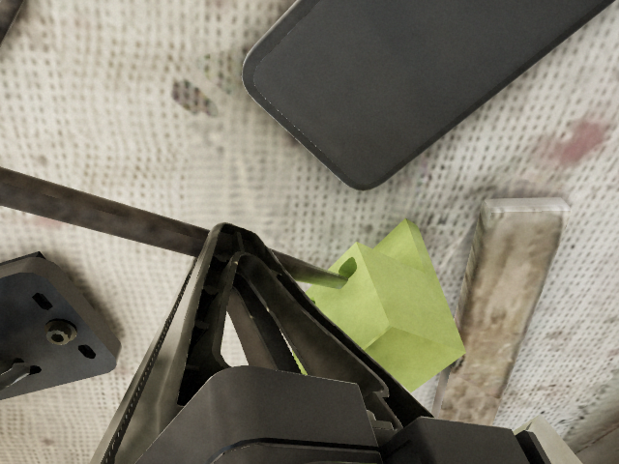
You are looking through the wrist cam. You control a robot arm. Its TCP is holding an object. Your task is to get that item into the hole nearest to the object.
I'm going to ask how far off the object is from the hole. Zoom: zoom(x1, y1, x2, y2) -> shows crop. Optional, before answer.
zoom(230, 230, 360, 360)
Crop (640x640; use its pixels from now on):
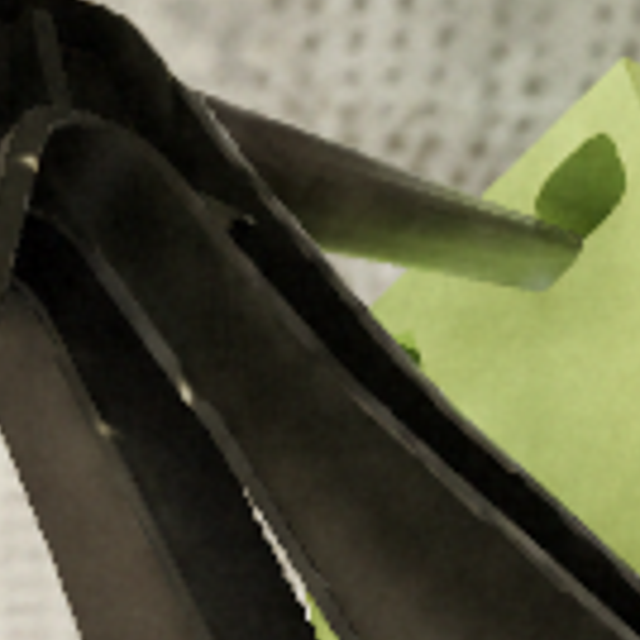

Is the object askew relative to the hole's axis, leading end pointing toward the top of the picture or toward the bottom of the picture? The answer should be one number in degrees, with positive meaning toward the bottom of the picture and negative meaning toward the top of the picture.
-4

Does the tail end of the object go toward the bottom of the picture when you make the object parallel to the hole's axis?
no

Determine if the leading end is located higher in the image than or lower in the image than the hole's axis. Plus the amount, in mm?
5.0 mm lower

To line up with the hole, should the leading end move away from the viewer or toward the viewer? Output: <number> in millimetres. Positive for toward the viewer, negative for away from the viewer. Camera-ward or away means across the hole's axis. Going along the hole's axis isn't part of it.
-3.7

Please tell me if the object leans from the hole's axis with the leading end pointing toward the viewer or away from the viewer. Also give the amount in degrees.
0 deg

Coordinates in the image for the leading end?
(559,263)

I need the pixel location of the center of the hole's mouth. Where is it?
(579,194)

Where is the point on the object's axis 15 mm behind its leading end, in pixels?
(384,214)

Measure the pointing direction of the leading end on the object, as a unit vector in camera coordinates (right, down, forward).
[0.79, 0.27, 0.55]

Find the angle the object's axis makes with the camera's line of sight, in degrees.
51

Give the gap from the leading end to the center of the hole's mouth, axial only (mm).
2.5

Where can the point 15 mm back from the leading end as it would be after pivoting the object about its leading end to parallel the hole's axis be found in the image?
(391,198)

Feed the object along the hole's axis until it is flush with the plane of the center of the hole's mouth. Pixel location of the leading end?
(585,274)
